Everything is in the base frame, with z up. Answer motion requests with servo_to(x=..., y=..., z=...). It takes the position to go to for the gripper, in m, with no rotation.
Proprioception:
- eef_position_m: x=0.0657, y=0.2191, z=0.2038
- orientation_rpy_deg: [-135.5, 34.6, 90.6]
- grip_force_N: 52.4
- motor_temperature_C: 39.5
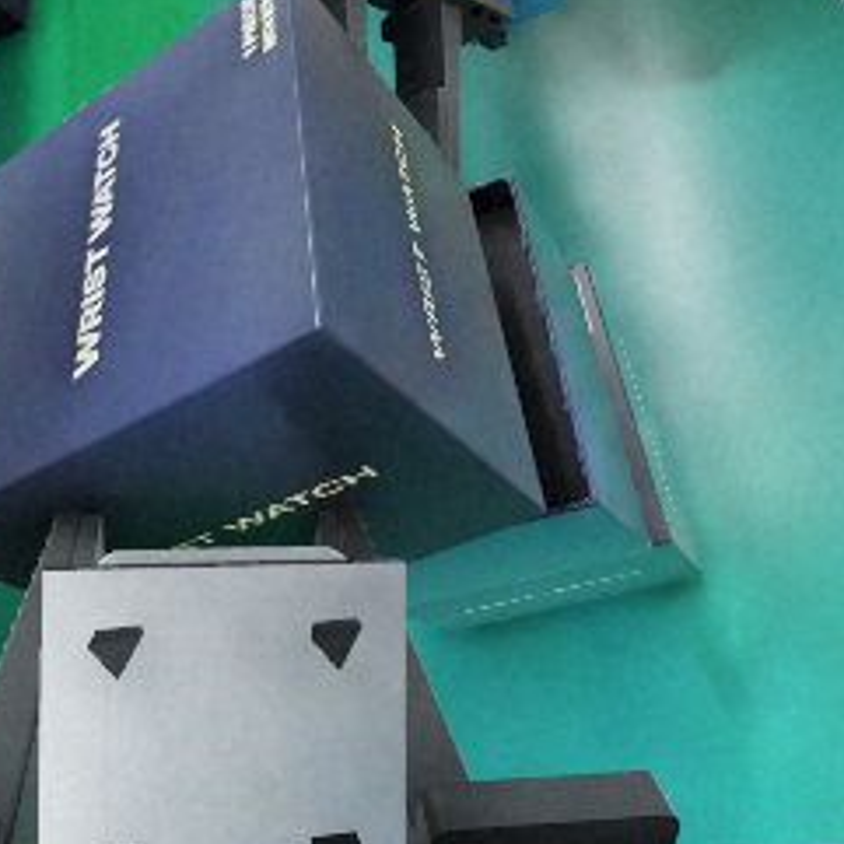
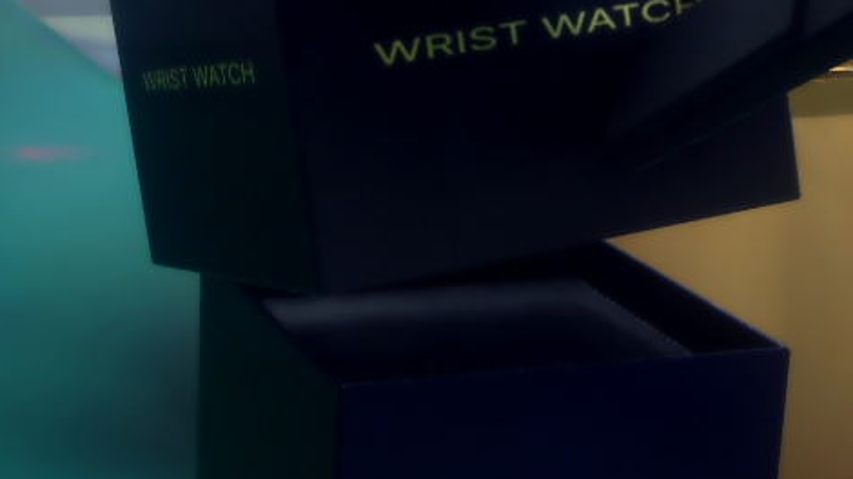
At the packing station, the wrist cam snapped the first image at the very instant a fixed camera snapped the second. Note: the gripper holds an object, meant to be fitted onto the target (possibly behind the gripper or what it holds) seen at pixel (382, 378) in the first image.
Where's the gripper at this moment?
x=0.0657, y=0.2191, z=0.2038
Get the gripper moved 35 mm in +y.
servo_to(x=0.0657, y=0.2541, z=0.2038)
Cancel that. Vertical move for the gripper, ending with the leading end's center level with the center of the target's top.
servo_to(x=0.0657, y=0.2191, z=0.1885)
